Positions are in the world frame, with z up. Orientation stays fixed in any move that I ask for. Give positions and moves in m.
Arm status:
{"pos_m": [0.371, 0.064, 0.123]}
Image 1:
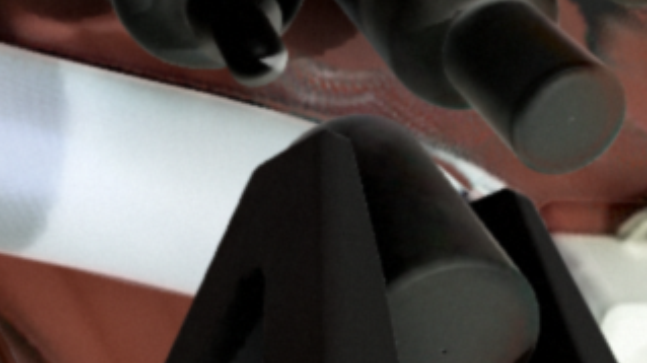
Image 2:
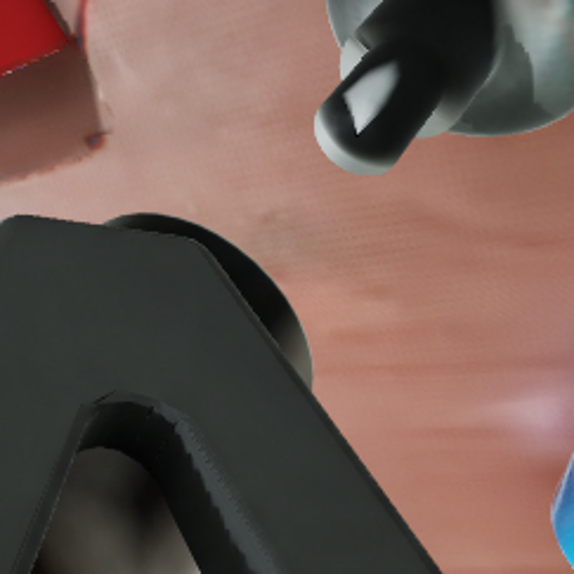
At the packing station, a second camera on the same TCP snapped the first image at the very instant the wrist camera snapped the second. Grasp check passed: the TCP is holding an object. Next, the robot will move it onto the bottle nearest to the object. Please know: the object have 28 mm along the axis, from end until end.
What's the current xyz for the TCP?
[0.371, 0.064, 0.123]

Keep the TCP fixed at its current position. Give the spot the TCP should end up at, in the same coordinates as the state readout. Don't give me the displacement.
[0.371, 0.064, 0.123]

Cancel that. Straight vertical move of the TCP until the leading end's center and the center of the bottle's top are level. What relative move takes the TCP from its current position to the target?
[0.000, 0.000, -0.033]
